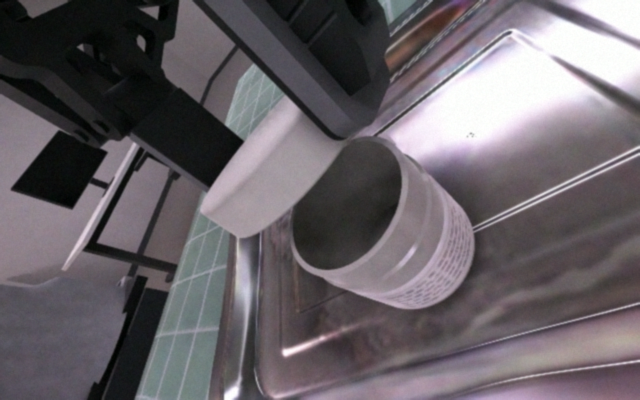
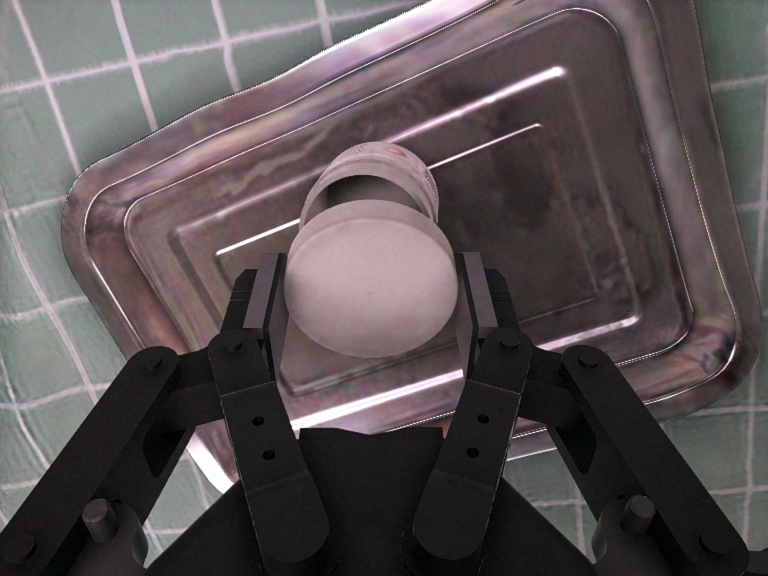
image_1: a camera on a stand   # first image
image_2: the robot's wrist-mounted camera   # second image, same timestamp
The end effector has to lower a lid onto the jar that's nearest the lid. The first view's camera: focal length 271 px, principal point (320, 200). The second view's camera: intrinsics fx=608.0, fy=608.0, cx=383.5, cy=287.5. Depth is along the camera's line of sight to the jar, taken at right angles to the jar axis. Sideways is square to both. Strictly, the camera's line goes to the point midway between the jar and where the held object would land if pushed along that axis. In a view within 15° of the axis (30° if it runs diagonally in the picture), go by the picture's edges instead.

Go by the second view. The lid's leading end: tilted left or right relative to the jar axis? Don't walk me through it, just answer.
Left
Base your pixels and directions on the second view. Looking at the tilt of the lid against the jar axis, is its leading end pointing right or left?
Left
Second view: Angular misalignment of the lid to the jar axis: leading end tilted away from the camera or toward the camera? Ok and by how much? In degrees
Toward, 11°
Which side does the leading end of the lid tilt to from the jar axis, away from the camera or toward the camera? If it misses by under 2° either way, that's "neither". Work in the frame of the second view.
Toward
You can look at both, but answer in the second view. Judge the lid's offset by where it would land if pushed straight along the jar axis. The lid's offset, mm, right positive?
5.9 mm
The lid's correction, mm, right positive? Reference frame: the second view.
-5.9 mm
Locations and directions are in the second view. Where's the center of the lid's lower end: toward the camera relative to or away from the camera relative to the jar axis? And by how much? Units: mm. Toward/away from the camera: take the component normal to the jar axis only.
Away, 4.7 mm
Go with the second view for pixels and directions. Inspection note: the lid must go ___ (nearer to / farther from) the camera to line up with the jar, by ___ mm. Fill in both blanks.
Nearer to, 4.7 mm
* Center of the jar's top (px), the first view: (338, 200)
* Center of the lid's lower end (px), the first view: (293, 159)
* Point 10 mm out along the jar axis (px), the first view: (316, 186)
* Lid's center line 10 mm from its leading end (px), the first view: (266, 135)
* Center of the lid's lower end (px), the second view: (371, 273)
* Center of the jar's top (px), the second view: (365, 236)
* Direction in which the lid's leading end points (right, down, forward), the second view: [-0.01, -0.60, 0.80]
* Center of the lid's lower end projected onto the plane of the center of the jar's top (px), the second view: (377, 254)
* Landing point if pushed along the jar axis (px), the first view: (332, 185)
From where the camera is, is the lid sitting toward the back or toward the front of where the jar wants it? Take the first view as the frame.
back
